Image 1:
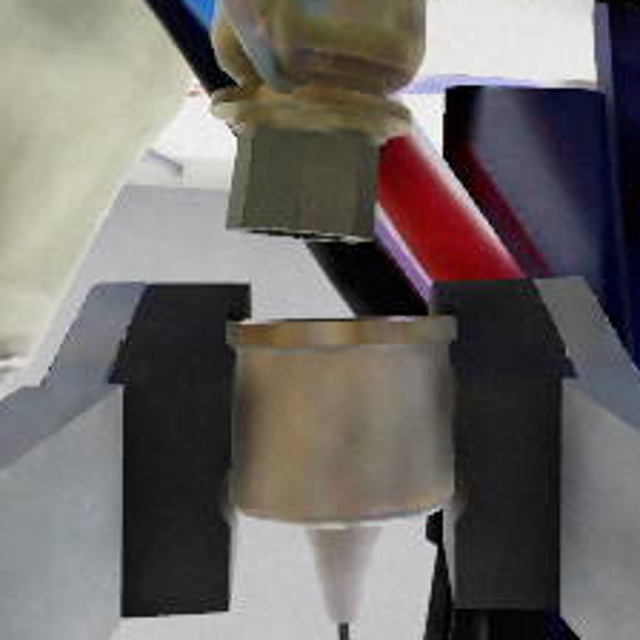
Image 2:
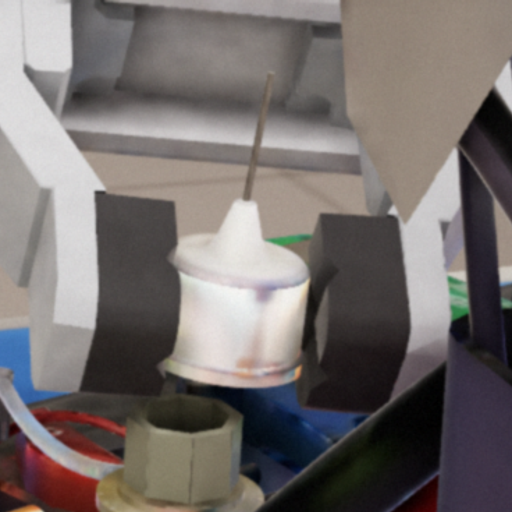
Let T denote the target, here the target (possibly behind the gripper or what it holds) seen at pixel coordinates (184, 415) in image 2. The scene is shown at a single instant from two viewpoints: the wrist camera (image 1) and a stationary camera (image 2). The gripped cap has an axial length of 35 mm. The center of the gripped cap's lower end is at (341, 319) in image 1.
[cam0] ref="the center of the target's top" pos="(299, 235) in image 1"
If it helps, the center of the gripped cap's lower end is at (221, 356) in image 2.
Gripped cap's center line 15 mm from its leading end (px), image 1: (342, 544)
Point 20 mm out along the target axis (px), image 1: (272, 508)
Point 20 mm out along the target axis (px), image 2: (194, 255)
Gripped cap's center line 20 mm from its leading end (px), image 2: (246, 195)
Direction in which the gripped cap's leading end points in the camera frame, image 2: [-0.13, 0.92, 0.36]
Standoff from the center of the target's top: 6 mm
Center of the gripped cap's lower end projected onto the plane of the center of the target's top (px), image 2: (218, 406)
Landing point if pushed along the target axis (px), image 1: (347, 237)
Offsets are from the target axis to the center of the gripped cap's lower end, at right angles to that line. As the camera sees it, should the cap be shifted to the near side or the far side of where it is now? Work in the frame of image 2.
the near side
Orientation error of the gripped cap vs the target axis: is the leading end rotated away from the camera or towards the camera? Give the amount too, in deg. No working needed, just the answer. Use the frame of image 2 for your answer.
1° towards
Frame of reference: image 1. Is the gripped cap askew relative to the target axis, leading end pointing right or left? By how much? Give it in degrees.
5° left
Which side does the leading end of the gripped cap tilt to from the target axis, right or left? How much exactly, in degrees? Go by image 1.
5° left
